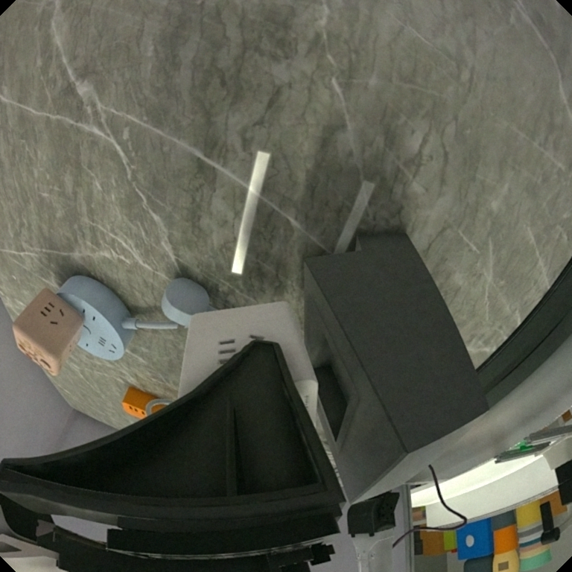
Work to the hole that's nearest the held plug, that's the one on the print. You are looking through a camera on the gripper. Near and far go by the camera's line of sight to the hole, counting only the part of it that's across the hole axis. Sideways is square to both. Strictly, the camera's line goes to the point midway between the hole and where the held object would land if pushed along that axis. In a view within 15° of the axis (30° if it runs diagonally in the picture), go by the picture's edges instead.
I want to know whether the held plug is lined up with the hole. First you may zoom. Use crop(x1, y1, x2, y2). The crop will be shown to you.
crop(190, 210, 460, 480)
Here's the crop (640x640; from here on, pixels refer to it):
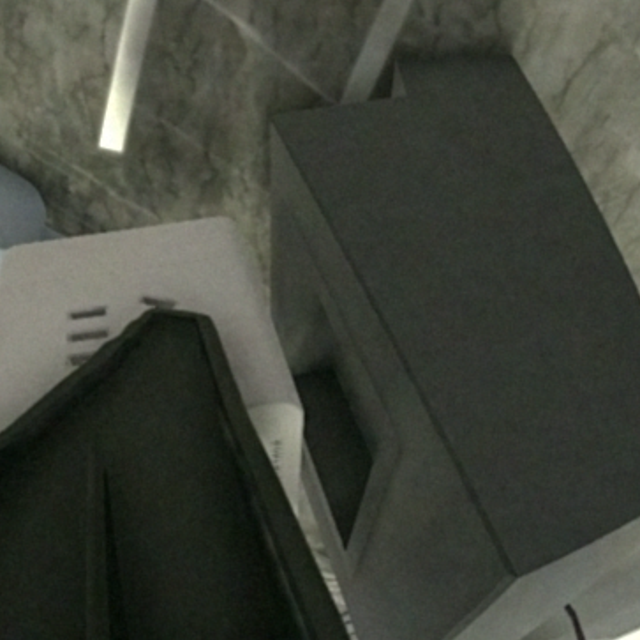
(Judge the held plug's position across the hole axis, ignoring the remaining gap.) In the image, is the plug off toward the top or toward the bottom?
Top
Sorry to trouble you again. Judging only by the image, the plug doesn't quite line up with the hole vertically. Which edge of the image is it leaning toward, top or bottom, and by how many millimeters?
Top, 6.7 mm
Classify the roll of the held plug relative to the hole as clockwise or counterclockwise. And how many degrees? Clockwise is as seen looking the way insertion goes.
Counterclockwise, 5 degrees
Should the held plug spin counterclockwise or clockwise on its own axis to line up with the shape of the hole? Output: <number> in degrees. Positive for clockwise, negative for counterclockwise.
5
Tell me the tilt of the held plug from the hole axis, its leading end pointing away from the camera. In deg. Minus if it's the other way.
-1
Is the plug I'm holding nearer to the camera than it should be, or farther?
It's nearer than it should be.
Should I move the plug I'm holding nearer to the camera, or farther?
I should move it farther.
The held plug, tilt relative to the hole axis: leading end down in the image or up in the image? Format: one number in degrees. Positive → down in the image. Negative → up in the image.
2
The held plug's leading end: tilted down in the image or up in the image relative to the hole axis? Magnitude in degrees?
Down, 2 degrees
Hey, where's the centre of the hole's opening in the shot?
[319, 399]
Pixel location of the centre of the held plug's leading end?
[269, 383]
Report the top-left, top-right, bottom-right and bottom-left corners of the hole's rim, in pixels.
[287, 228], [381, 434], [345, 552], [282, 379]
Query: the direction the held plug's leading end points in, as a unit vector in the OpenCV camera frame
[0.98, -0.14, 0.12]
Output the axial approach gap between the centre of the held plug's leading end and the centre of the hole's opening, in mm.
11.8 mm
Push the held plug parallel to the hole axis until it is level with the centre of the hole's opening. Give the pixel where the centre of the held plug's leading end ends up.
[317, 372]
